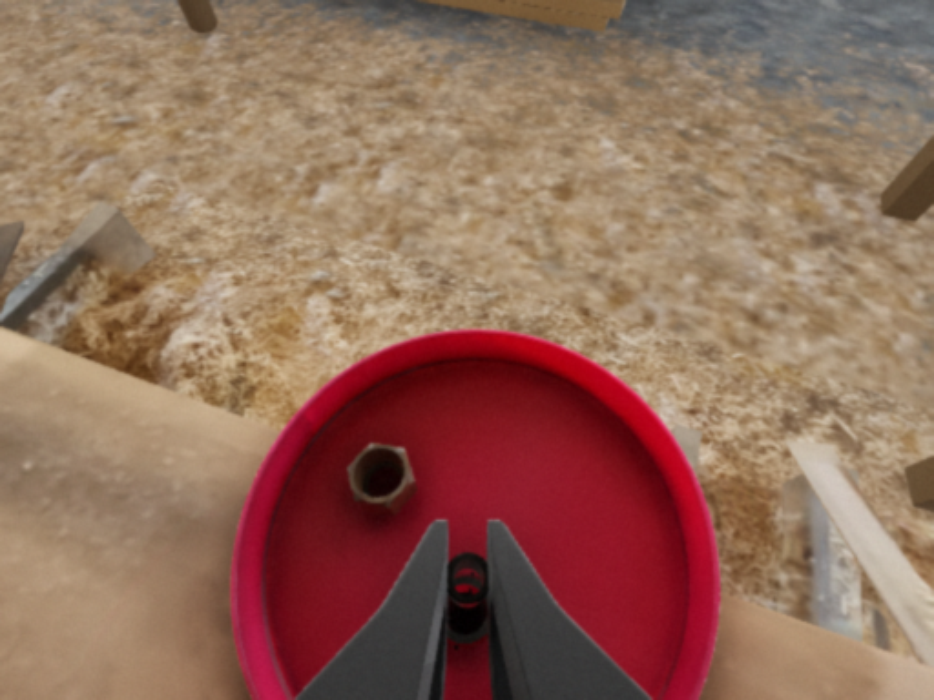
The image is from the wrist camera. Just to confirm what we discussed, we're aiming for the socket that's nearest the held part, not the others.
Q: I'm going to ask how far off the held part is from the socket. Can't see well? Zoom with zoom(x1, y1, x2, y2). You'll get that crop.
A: zoom(390, 510, 580, 700)
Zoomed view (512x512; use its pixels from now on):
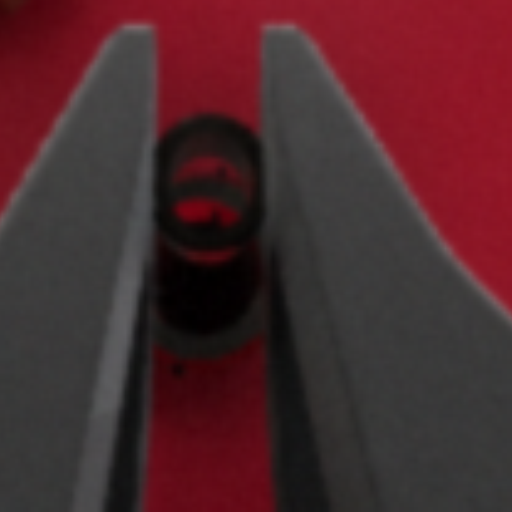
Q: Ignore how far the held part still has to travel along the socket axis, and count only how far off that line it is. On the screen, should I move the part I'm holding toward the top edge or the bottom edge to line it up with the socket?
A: bottom
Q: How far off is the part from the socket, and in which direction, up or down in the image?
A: 4.9 mm up
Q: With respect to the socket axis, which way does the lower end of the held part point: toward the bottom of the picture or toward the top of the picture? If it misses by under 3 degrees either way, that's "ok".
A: ok
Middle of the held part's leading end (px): [208, 199]
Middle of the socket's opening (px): [200, 266]
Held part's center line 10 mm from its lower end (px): [209, 187]
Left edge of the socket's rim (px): [139, 266]
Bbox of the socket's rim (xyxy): [139, 200, 261, 335]
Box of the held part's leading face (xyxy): [151, 137, 265, 263]
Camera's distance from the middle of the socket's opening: 12.8 cm
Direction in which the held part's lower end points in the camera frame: [-0.01, 0.50, 0.87]
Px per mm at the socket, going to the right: 11.9
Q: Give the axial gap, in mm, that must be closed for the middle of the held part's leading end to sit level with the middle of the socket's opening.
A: Can't tell exactly from nearly end-on: probably 0 to 13 mm. A look from the side would settle it.
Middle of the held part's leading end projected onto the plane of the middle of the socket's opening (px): [208, 202]
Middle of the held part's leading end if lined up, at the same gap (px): [199, 264]
